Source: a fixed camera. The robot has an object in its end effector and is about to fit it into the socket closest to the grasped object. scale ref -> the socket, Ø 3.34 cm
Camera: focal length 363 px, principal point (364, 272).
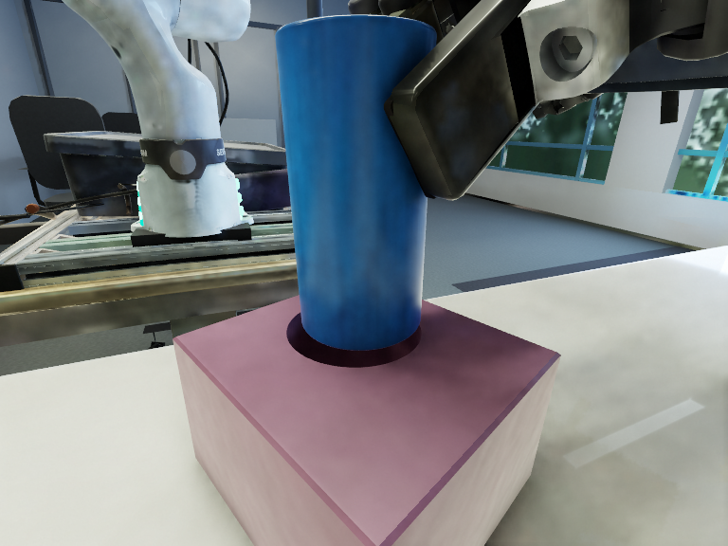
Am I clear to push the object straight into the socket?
No. Swing the object's rear end 2.3° away from the camera, pivoting on its bottom. Move the object 2 mm left and 1 mm towards the camera. Then push it straight in.
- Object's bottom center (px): (361, 317)
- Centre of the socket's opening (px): (354, 327)
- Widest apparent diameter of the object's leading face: 118 px
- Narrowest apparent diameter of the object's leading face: 61 px
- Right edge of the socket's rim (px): (420, 328)
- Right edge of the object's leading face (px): (419, 316)
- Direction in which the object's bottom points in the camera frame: [0.01, 0.92, 0.40]
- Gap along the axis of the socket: 2 mm
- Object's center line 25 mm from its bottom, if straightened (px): (363, 219)
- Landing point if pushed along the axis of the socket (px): (361, 324)
